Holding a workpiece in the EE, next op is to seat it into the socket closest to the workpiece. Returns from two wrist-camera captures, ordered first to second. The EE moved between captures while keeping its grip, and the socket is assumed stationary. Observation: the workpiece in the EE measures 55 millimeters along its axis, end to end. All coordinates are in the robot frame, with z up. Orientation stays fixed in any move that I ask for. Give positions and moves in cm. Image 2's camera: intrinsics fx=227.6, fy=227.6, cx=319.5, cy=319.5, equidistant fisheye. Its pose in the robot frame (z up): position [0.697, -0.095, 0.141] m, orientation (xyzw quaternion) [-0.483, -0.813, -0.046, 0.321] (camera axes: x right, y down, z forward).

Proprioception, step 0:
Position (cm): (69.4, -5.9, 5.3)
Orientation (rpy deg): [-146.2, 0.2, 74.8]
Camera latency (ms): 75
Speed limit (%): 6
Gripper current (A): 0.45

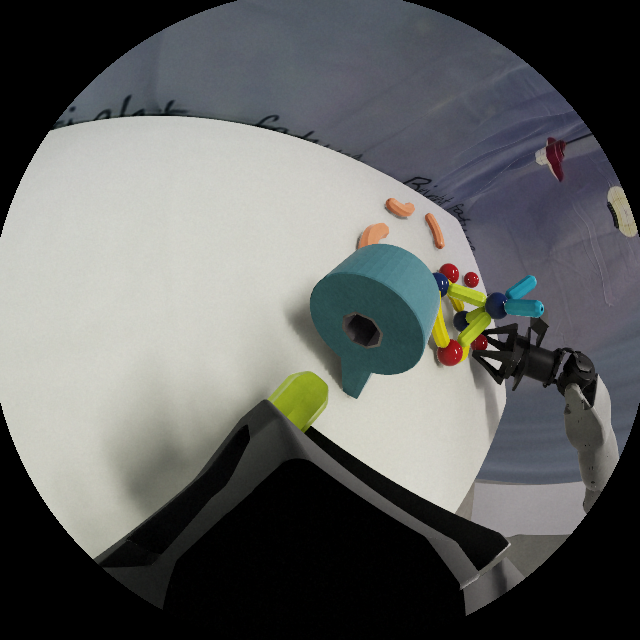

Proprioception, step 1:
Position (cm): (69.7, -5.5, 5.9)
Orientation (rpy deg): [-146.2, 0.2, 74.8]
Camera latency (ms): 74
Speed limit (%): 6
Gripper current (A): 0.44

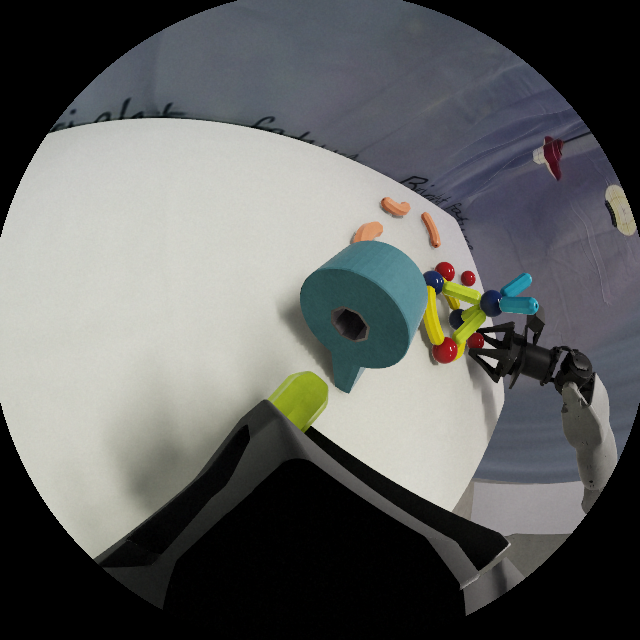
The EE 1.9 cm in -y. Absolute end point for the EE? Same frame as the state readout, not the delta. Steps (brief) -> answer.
Now at (69.7, -5.5, 5.9)
Move by (0.0, -1.9, 0.0)
x: 69.7 + 0.0 = 69.7
y: -5.5 - 1.9 = -7.4
z: 5.9 + 0.0 = 5.9
Answer: (69.7, -7.4, 5.9)
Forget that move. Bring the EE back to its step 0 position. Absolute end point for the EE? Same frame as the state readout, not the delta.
(69.4, -5.9, 5.3)
